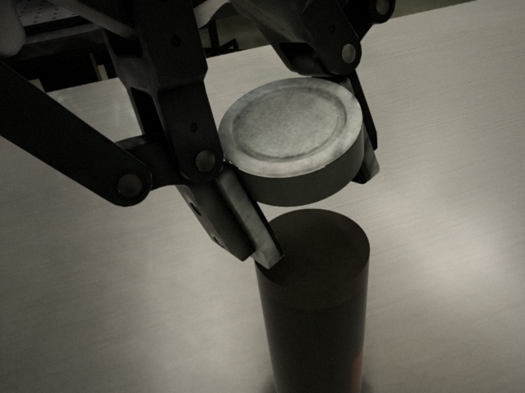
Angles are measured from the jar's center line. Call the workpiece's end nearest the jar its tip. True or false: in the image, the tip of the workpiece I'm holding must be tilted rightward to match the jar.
False
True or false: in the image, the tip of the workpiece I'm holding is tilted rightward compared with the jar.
True
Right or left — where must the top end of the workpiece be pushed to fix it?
It must be pushed to the right.
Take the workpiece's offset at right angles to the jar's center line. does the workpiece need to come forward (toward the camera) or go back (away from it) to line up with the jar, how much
forward, 1.8 mm
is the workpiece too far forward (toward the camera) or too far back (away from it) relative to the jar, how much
too far back, 1.8 mm
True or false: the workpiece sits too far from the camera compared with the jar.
True
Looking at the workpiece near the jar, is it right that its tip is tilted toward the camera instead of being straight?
No
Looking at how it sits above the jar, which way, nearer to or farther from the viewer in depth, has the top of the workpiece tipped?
Toward the viewer
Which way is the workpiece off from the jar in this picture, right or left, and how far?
Left, 3.1 mm
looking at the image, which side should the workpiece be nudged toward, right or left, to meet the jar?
right
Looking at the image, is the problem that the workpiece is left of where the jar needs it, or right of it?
It's left of it.
